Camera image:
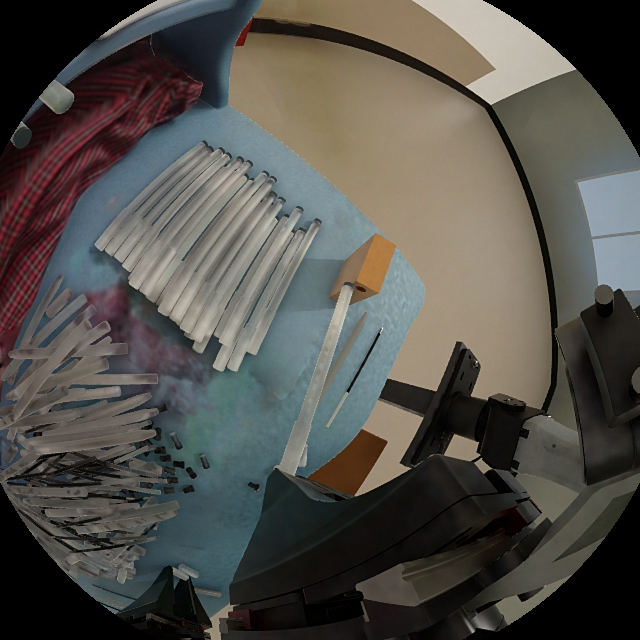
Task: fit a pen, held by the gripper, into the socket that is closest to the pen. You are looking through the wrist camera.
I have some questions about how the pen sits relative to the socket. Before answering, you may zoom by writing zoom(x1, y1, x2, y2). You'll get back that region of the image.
zoom(300, 230, 400, 330)
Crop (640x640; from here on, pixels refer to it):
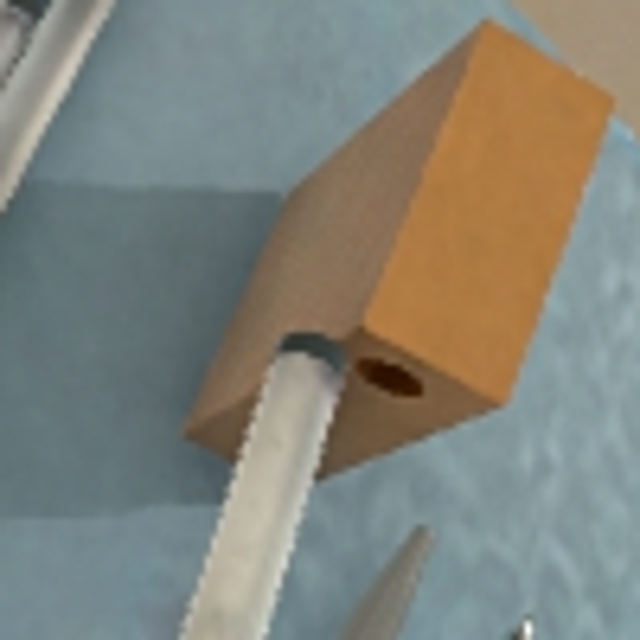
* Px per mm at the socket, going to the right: 8.2
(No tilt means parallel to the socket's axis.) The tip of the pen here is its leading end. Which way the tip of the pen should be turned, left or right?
It should be turned to the right.
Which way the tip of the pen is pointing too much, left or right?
It points too much to the left.
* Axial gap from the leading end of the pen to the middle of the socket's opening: 2.7 mm
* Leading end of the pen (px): (314, 348)
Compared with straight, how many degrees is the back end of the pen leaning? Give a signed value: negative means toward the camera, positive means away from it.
-13°
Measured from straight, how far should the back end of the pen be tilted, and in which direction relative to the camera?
13°, away from the camera
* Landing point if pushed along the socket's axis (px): (322, 329)
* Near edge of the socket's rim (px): (395, 365)
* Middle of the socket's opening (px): (389, 378)
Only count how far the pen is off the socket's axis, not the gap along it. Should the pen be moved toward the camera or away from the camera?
away from the camera
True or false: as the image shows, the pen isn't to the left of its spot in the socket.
False
